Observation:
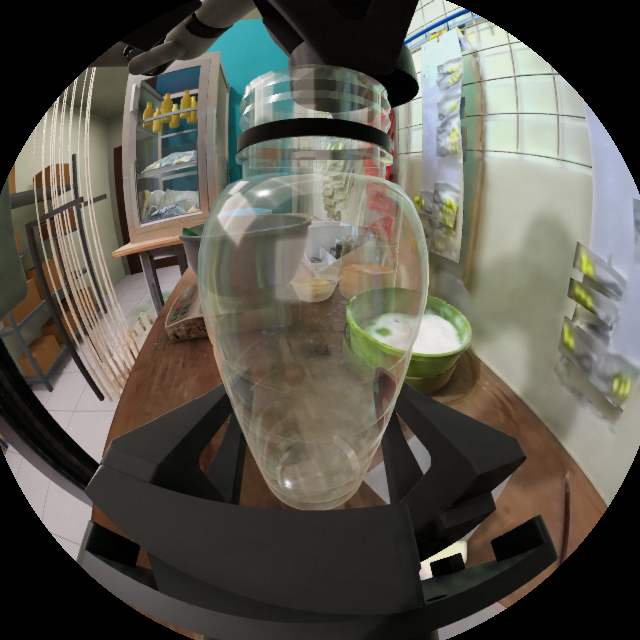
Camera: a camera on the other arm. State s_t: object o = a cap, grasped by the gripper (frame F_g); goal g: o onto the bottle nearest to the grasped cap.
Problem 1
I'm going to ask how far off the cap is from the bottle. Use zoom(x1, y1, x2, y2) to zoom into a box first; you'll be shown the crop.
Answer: zoom(180, 0, 470, 290)
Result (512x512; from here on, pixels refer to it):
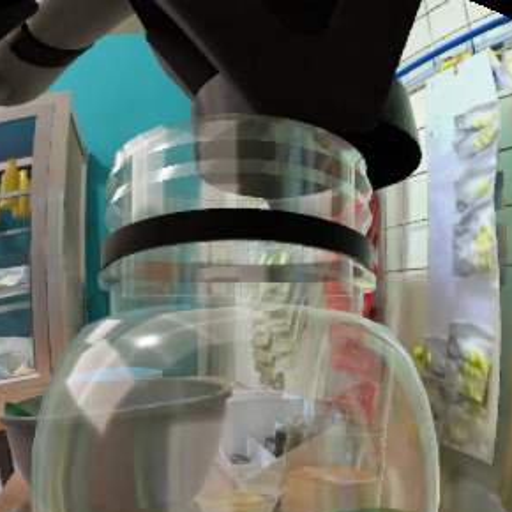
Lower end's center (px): (309, 163)
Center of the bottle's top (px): (238, 168)
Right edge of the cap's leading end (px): (417, 169)
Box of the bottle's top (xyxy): [112, 113, 366, 201]
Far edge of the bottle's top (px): (246, 202)
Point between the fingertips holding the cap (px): (314, 183)
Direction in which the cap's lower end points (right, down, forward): [0.09, 0.88, 0.46]
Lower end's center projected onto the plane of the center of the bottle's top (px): (309, 192)
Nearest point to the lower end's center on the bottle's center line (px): (239, 135)
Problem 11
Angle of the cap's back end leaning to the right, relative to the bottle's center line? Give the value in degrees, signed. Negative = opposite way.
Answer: -6
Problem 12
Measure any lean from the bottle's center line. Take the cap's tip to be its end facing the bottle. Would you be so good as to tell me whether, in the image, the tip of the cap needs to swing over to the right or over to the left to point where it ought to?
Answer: It needs to swing 6° over to the left.
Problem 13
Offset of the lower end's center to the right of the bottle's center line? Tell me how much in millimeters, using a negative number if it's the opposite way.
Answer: 11.0
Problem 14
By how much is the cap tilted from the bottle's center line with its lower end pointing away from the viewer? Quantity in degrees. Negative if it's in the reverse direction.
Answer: -4
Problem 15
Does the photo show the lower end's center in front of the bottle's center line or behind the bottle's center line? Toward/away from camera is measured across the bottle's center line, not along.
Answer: Behind
